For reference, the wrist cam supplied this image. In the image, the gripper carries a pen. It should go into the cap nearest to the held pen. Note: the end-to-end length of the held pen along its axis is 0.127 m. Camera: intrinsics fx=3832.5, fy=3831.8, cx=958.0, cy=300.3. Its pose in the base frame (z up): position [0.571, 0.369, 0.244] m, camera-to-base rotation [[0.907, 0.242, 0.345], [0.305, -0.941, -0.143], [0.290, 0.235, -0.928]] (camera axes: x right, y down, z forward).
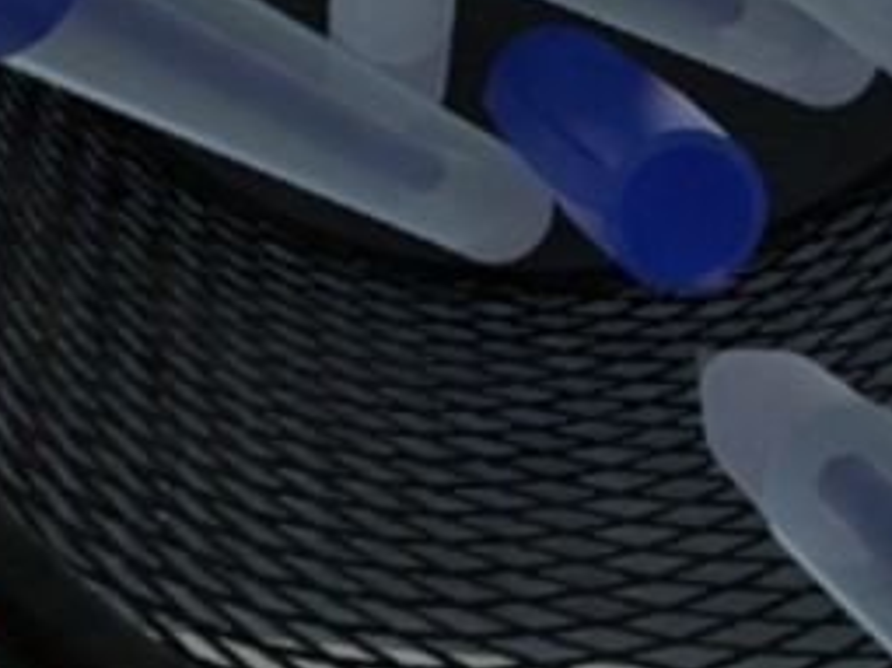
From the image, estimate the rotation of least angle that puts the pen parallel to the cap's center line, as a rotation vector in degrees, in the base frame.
[2, -1, 0]

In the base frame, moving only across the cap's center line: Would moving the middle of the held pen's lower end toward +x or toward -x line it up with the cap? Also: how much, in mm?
+x, 4.7 mm

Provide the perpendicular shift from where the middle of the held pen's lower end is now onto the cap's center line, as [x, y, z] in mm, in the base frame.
[4.7, 2.7, 0.0]

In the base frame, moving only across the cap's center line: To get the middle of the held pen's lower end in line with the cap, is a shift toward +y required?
yes

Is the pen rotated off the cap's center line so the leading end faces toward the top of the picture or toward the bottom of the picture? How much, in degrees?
down, 1 degree

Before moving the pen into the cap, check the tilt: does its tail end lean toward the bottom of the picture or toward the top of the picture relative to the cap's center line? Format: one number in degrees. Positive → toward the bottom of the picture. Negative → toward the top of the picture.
-1

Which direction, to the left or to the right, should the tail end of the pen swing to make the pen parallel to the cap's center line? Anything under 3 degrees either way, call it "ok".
ok

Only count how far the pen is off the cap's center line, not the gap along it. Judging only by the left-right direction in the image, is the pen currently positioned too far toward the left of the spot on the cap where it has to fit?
Yes

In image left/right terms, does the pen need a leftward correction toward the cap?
No

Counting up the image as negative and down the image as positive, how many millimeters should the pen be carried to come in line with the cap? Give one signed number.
-1.1 mm

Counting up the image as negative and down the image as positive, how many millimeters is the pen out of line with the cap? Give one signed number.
+1.1 mm

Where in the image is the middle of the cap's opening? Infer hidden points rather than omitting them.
(685, 211)

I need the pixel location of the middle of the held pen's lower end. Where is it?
(701, 355)

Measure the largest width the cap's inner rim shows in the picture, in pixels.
136 px

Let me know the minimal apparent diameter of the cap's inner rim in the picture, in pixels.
129 px

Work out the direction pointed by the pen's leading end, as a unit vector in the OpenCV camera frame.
[-0.31, -0.21, 0.93]

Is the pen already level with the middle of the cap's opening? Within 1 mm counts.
no

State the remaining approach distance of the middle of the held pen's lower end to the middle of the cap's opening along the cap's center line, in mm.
26.3 mm

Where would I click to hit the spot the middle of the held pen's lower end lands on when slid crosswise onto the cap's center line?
(806, 325)

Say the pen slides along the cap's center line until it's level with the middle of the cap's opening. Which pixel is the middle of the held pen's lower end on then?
(592, 236)
